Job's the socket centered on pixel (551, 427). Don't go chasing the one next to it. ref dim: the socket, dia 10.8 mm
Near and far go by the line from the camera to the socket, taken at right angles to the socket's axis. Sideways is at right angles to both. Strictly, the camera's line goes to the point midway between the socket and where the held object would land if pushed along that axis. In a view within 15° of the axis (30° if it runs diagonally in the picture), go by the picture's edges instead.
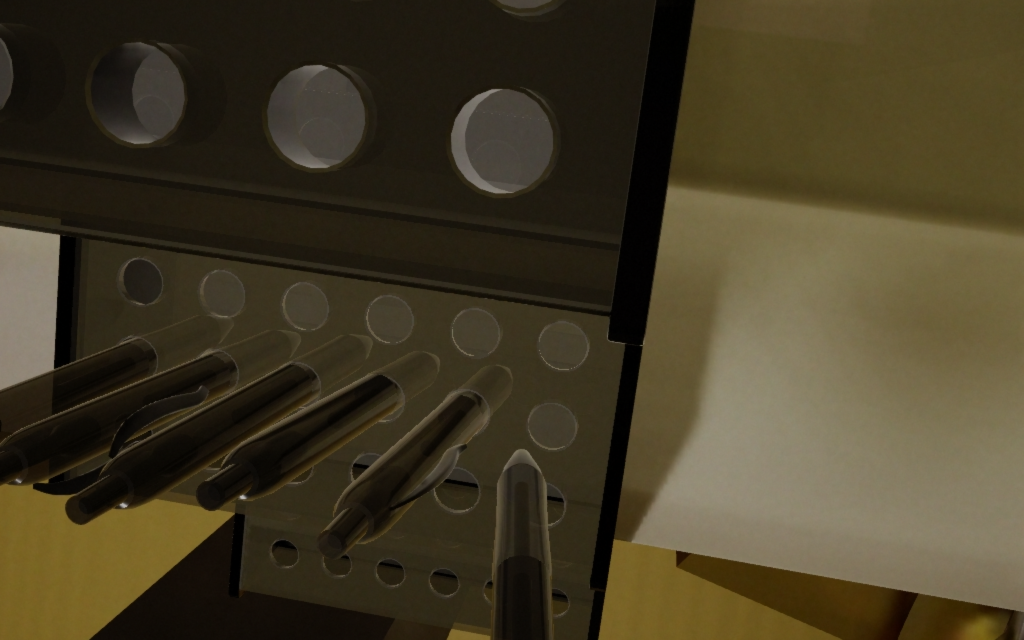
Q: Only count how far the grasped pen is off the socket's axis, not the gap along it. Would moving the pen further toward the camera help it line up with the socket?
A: Yes

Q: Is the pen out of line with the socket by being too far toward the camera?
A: No

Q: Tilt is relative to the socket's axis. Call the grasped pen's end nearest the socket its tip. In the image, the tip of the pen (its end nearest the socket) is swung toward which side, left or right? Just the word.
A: left

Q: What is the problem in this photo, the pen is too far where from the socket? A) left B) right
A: A

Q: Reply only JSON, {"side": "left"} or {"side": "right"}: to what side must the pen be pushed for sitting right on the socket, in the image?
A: {"side": "right"}

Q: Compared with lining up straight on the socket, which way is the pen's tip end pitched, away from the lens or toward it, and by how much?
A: Toward the lens, 5°

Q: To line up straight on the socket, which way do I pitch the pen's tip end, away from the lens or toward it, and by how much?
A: Away from the lens, 5°

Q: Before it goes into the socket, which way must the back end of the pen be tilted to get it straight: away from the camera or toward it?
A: The back end must be tilted 5° toward the camera.
